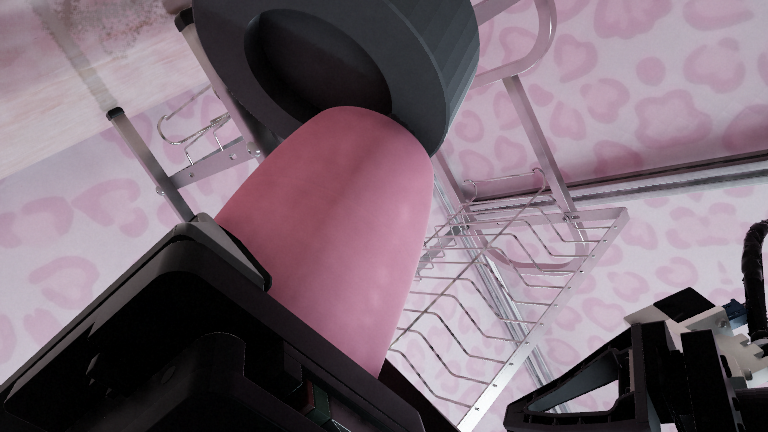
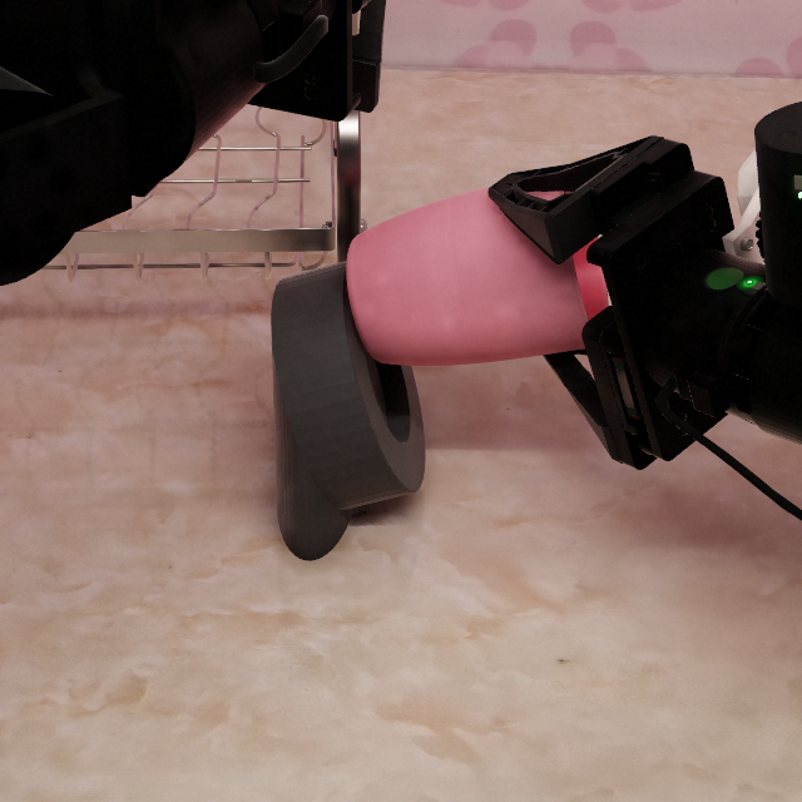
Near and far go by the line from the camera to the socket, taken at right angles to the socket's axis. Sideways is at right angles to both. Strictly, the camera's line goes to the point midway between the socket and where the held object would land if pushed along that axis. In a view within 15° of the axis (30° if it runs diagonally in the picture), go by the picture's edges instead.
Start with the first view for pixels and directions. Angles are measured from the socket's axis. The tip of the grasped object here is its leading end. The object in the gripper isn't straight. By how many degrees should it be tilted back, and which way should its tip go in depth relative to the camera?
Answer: 5°, tip toward the camera
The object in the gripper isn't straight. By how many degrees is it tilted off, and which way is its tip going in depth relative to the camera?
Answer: 5°, tip away from the camera
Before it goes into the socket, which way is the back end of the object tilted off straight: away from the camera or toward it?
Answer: The back end is tilted 5° toward the camera.
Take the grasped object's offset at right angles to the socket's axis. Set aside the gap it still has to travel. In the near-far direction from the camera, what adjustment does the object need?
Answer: Move it nearer the camera.
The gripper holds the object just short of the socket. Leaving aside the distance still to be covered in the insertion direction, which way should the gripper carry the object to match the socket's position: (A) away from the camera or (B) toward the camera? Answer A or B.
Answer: B
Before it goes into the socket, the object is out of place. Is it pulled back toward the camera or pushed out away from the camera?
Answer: Pushed out
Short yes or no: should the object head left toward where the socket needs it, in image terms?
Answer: Yes
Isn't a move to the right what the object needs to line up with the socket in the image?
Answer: No
